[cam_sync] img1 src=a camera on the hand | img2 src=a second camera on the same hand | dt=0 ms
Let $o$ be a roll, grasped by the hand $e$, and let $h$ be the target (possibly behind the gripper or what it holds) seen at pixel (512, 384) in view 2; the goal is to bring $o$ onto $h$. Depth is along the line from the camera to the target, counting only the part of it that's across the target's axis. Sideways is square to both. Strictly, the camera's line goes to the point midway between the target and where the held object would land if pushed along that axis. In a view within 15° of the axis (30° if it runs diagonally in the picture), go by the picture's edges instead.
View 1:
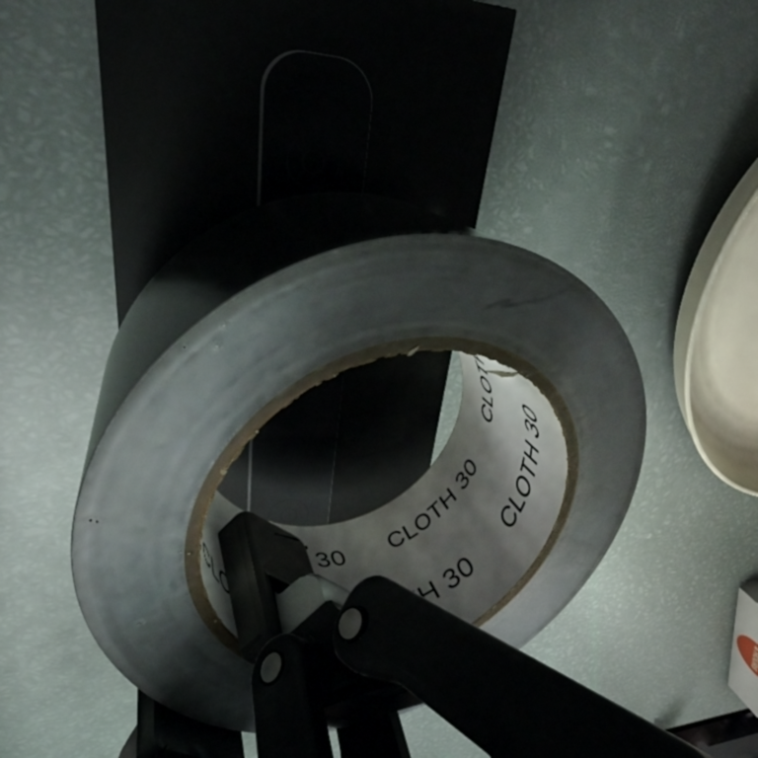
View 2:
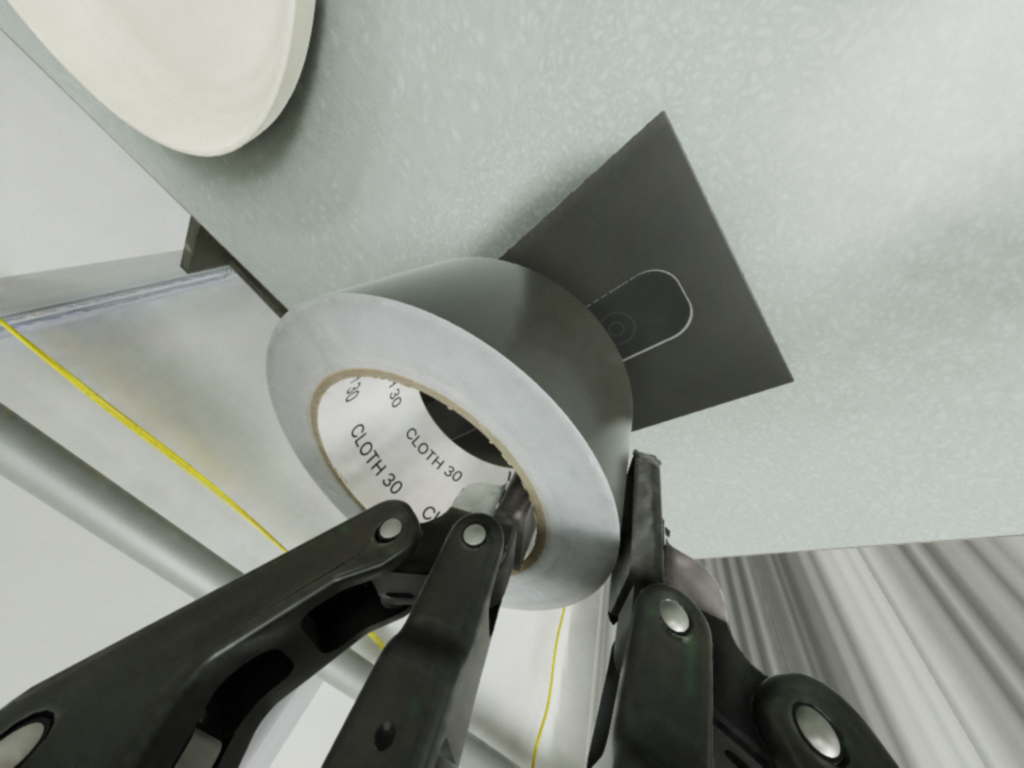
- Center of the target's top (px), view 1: (299, 363)
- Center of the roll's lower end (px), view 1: (336, 412)
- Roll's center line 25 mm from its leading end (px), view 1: (364, 462)
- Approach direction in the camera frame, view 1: [-0.26, -0.43, 0.86]
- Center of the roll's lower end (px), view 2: (489, 400)
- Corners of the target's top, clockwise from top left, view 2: (356, 386), (664, 105), (798, 382), (456, 487)
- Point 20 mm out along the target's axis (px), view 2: (497, 408)
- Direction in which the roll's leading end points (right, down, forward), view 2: [0.38, -0.49, 0.79]
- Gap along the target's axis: 24.9 mm
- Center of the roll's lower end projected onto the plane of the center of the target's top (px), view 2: (509, 371)
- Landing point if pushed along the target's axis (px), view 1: (320, 374)
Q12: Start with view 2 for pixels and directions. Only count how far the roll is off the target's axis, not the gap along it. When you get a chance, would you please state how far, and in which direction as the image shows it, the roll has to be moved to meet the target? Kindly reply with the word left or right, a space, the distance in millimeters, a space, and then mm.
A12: right 5.0 mm
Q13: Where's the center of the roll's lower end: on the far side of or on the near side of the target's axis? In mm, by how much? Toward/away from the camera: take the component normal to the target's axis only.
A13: 6.0 mm to the near side
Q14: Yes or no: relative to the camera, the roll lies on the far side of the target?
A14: No
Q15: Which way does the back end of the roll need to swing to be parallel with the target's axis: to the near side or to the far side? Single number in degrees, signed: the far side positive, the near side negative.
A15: +1
